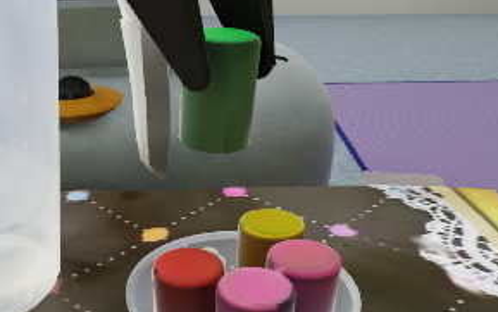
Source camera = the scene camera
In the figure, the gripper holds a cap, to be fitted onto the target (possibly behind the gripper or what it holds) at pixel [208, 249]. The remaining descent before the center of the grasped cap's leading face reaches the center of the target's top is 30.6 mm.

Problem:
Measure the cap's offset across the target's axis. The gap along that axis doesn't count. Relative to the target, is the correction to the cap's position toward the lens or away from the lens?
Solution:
Away from the lens
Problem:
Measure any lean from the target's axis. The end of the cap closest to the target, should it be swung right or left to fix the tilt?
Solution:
It should be swung right.
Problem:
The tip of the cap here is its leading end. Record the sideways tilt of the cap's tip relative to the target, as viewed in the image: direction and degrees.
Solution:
Left, 3°
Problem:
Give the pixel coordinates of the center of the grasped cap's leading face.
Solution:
(214, 139)
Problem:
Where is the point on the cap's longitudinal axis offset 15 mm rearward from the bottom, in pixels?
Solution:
(219, 74)
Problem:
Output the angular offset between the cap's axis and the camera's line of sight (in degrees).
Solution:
68
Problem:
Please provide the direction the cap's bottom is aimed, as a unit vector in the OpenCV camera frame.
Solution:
[-0.02, 0.86, 0.51]
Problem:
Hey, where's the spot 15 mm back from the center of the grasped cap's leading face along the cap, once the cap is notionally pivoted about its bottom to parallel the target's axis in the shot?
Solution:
(215, 73)
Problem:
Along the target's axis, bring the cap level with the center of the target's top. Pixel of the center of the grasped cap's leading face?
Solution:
(212, 252)
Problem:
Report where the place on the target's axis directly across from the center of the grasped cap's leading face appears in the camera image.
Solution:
(210, 136)
